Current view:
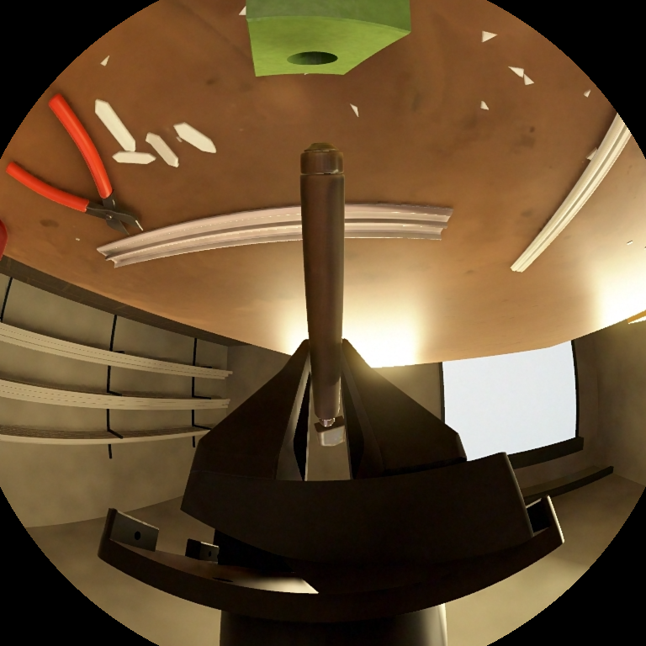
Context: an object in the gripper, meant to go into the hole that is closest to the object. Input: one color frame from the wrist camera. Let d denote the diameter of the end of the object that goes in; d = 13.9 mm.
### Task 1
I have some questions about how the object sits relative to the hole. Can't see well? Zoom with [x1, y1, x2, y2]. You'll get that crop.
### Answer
[230, 20, 510, 300]
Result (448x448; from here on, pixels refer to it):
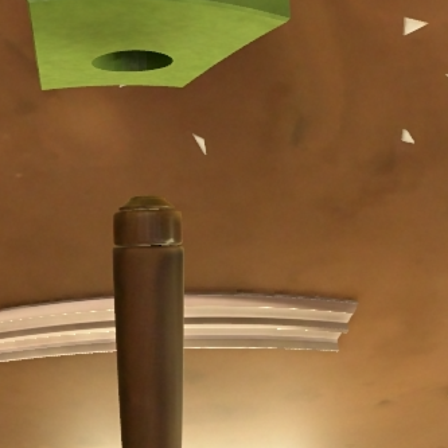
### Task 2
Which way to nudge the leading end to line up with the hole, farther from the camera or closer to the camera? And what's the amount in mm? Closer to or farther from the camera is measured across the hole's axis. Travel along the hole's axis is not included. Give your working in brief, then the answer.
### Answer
Leading end at (146, 196), hole at (132, 61)
Gap along the axis ≈ 30.4 mm
Pushed straight in, it lands at (143, 56)
Its miss has a component of 5.5 px closer to the camera
Scale that way ≈ 1.43 px/mm
Offset = 5.5 / 1.43 = 3.8 mm
Answer: 3.8 mm farther
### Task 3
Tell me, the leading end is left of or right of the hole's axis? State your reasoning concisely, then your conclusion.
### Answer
Leading end at (146, 196), hole at (132, 61)
Gap along the axis ≈ 30.4 mm
Pushed straight in, it lands at (143, 56)
Its miss has a component of 11.3 px right
Scale that way ≈ 5.41 px/mm
Offset = 11.3 / 5.41 = 2.1 mm
Answer: right
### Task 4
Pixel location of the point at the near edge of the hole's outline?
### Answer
(131, 50)
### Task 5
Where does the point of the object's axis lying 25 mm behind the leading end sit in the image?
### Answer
(149, 316)
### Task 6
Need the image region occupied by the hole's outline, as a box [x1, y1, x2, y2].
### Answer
[91, 50, 172, 71]
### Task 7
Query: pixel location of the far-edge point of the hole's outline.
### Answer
(133, 71)
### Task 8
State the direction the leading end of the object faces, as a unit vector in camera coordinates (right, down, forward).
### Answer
[-0.02, -0.81, -0.58]
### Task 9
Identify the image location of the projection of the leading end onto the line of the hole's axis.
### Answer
(136, 196)
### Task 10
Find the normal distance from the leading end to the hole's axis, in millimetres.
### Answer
4.4
